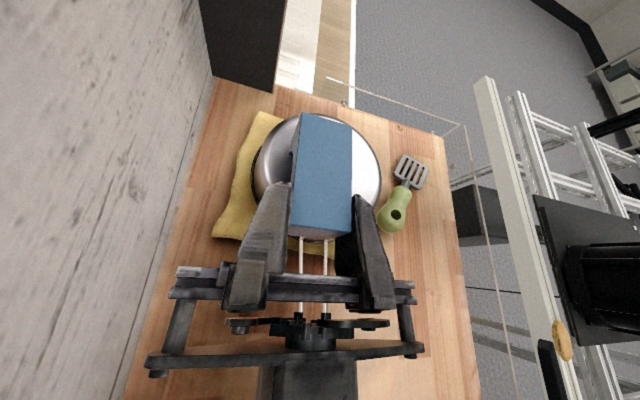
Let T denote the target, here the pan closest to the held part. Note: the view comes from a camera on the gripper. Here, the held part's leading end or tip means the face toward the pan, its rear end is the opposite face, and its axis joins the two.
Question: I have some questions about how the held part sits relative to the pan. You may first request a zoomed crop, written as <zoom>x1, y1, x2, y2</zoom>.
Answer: <zoom>90, 0, 460, 370</zoom>
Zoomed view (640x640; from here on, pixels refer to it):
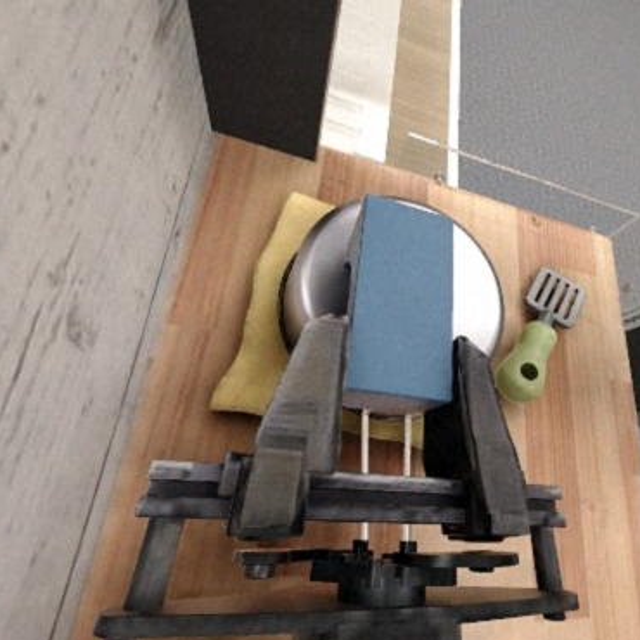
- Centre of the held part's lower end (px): (378, 326)
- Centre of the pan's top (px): (411, 287)
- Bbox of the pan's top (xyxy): [299, 195, 504, 394]
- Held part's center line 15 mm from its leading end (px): (391, 310)
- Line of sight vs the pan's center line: 34°
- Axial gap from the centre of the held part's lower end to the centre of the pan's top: 1 mm
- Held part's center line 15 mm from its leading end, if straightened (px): (390, 311)
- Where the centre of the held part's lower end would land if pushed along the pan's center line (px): (377, 327)
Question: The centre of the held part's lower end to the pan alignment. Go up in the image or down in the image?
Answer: Up
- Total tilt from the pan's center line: 1°
